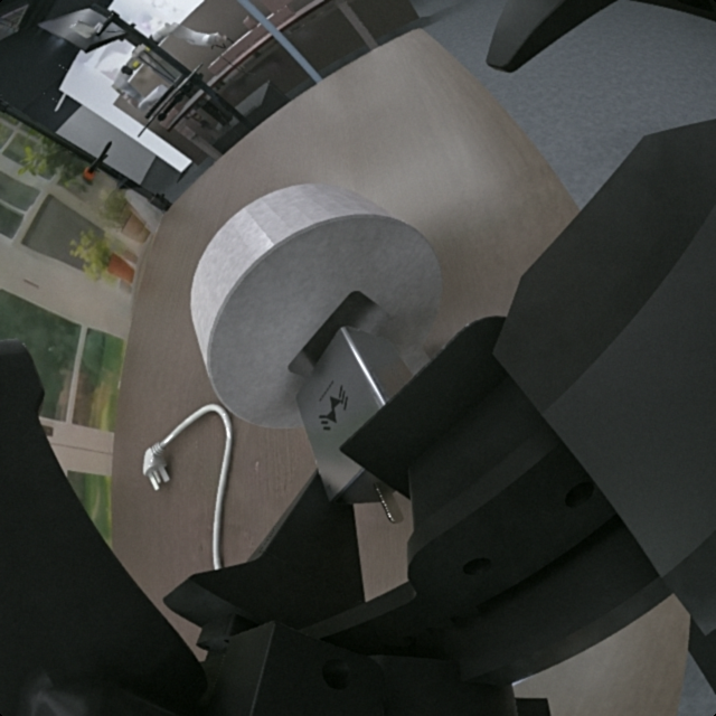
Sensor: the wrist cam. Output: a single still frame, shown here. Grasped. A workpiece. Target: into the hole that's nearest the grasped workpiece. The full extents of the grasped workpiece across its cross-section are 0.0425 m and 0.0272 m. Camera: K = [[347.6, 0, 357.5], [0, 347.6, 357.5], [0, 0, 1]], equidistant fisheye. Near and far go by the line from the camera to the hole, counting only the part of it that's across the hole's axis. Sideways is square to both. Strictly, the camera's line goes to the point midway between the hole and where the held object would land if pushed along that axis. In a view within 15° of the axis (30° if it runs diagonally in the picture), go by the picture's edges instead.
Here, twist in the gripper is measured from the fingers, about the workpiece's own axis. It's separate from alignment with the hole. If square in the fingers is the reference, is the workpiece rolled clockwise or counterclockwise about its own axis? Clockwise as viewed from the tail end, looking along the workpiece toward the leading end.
Counterclockwise
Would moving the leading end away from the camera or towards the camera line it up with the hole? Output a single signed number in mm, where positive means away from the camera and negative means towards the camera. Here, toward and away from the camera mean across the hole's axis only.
-6.6
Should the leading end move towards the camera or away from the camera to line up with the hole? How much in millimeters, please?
6.6 mm towards
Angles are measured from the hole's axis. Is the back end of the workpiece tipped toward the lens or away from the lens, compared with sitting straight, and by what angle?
Toward the lens, 9°
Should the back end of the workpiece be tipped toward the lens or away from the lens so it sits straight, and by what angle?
Away from the lens, 9°
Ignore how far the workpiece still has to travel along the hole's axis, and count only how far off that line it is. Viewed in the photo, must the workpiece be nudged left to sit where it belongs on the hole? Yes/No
No
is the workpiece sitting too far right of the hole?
no
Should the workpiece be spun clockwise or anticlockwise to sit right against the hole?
clockwise
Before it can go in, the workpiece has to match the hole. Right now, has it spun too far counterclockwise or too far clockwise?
counterclockwise
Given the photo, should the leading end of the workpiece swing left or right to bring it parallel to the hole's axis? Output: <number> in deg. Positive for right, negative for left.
-7
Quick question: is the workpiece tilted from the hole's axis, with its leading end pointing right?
Yes
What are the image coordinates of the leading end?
[342, 371]
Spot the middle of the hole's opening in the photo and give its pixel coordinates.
[340, 341]
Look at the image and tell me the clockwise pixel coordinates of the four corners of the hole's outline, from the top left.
[354, 287], [392, 315], [328, 385], [284, 369]
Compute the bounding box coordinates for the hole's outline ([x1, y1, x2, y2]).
[284, 287, 392, 385]
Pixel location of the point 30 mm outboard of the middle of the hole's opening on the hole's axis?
[377, 390]
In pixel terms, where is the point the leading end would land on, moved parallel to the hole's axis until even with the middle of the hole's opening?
[333, 358]
